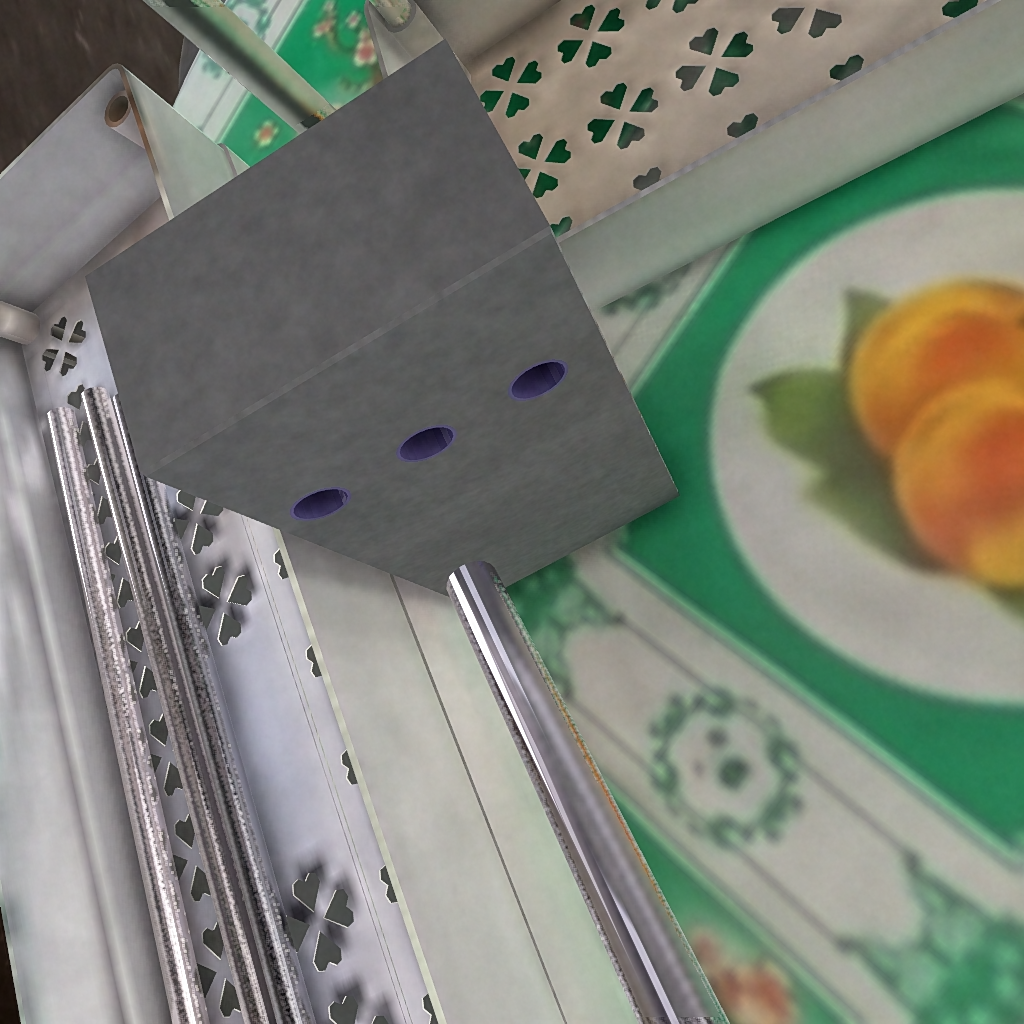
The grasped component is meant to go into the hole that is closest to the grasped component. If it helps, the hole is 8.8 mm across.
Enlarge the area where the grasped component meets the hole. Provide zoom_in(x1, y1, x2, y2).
zoom_in(320, 350, 700, 730)
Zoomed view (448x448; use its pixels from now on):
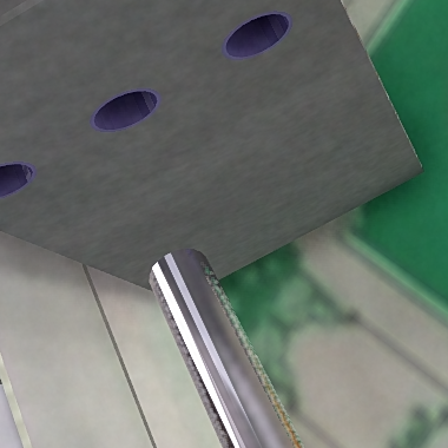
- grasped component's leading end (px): [178, 272]
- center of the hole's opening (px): [125, 110]
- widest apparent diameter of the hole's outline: 67 px
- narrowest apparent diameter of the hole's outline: 31 px
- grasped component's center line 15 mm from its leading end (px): [222, 363]
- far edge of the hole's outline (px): [131, 124]
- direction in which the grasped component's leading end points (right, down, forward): [-0.35, -0.61, 0.71]
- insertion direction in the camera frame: [-0.39, -0.85, 0.35]
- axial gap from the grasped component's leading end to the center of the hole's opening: 24.6 mm
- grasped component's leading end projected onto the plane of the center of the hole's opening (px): [107, 105]
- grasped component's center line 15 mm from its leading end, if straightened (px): [227, 386]
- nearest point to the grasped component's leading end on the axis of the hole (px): [196, 273]
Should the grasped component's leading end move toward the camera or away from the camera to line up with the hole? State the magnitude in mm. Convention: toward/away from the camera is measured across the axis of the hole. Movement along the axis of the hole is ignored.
3.4 mm away
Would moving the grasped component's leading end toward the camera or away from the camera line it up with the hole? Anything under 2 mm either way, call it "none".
away
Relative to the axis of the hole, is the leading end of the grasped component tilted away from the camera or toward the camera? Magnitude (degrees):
25 deg away
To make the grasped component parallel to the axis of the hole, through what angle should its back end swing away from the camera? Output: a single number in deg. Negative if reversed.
25
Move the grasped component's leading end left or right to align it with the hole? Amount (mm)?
1.9 mm right
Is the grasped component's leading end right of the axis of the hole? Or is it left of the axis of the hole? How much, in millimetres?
1.9 mm left
